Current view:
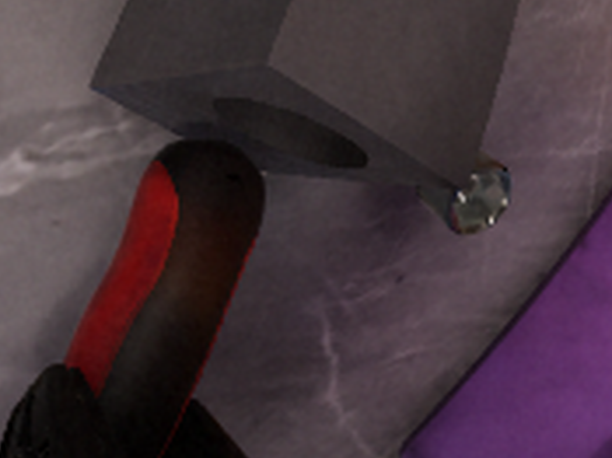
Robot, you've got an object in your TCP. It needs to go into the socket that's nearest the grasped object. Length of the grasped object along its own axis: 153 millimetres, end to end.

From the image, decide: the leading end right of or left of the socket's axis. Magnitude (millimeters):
8.7 mm left
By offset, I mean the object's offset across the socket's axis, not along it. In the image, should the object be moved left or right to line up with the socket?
Right
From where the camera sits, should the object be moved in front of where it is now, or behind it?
in front
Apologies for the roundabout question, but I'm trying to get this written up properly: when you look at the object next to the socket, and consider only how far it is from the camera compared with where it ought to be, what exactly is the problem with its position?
It's too far from the camera
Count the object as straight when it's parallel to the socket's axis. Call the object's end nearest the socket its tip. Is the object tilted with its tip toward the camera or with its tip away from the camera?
It's tilted 3° with its tip away from the camera.
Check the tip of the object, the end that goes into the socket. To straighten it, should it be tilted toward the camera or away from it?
Toward the camera
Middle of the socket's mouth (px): (289, 134)
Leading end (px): (223, 147)
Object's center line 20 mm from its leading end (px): (175, 265)
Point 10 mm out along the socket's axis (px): (265, 197)
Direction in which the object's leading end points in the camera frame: [0.38, -0.89, 0.25]
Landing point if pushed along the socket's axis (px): (232, 123)
